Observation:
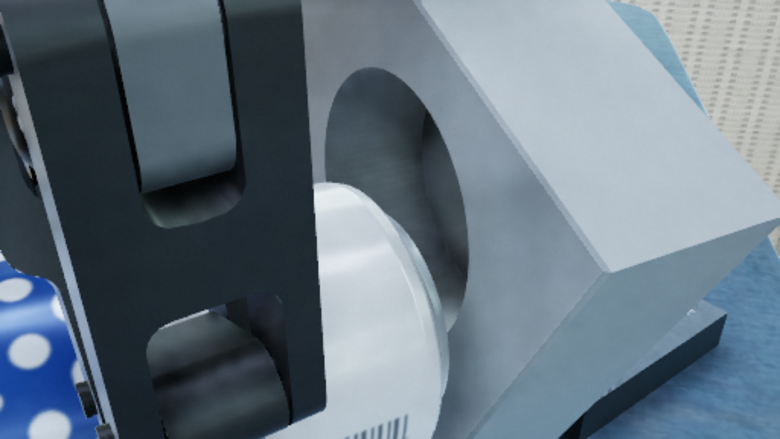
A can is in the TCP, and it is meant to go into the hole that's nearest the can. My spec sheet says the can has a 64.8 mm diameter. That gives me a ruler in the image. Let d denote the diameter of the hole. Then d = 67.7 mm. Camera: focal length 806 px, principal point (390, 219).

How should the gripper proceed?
Move the can 23.8 mm toward the top of the picture and 4.0 mm away from the viewer. Then slide it straight in.
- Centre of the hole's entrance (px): (386, 208)
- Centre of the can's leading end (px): (390, 311)
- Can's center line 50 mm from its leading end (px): (178, 376)
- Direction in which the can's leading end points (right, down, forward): [0.86, -0.21, 0.46]

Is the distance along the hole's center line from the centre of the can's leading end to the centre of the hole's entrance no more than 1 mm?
No
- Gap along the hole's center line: 8.4 mm
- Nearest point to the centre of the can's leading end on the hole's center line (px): (356, 215)
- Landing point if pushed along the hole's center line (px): (420, 302)
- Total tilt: 0 degrees
